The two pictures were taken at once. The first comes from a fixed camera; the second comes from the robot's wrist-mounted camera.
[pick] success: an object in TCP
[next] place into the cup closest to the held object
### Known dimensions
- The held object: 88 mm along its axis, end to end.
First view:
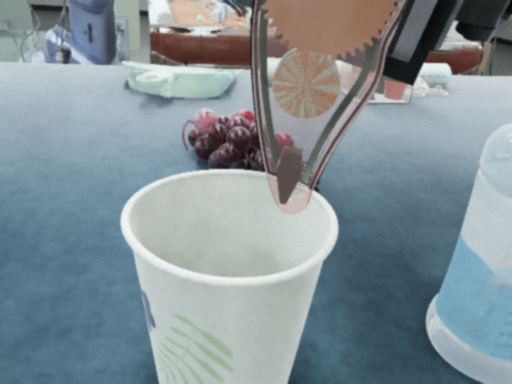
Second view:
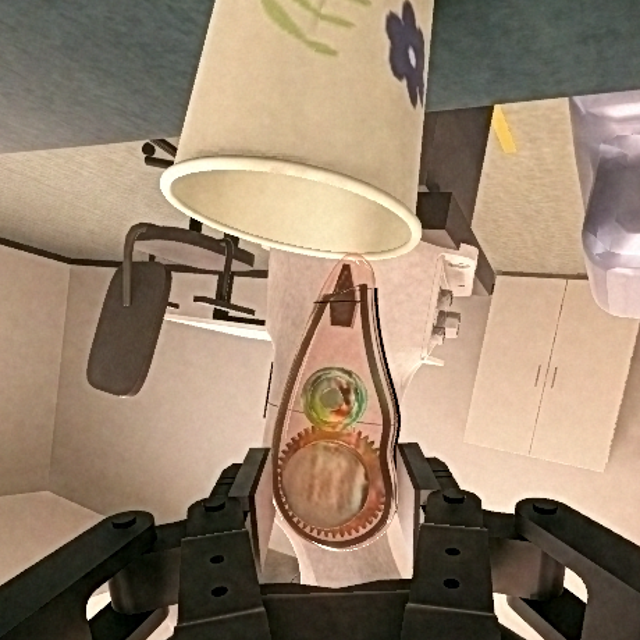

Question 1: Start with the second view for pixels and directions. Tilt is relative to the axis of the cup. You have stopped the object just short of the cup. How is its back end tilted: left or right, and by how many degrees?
Right, 5.9°
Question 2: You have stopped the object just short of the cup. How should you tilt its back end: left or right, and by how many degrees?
Left, 5.9°
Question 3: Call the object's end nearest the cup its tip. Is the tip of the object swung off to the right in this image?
No.
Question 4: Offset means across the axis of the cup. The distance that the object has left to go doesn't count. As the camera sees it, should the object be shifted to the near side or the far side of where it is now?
the far side
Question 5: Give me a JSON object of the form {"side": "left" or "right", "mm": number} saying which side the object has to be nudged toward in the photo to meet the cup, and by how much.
{"side": "left", "mm": 18.4}
